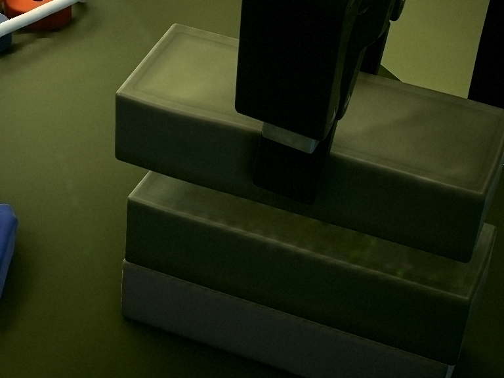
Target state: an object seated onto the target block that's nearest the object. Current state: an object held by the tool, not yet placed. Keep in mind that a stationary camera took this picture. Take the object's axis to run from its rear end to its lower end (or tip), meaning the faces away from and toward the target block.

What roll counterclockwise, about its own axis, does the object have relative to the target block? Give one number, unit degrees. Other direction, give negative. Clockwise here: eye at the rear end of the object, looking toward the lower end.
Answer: +0.5
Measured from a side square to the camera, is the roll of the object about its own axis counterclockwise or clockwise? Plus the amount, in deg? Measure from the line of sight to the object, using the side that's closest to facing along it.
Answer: Clockwise, 14.4 degrees
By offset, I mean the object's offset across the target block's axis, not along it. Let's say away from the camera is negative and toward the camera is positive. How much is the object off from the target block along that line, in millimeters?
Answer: +3 mm
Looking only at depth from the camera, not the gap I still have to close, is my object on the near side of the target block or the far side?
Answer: It's on the near side.
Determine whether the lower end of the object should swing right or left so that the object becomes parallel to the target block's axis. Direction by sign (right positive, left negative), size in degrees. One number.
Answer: -1.0
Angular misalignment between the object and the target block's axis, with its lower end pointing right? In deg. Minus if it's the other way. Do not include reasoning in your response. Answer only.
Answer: +1.0
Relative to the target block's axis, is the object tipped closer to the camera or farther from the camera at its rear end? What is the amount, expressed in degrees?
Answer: Closer, 6.4 degrees
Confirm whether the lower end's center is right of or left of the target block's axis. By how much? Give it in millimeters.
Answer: Left, 4 mm
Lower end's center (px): (308, 170)
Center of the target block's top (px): (314, 211)
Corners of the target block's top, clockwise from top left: (182, 133), (500, 224), (471, 302), (124, 198)
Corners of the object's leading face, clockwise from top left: (172, 87), (500, 178), (468, 267), (113, 162)
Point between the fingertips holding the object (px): (310, 150)
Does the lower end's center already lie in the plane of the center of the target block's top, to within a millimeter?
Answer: No
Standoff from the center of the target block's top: 18 mm
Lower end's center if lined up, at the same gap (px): (321, 168)
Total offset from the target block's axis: 5 mm
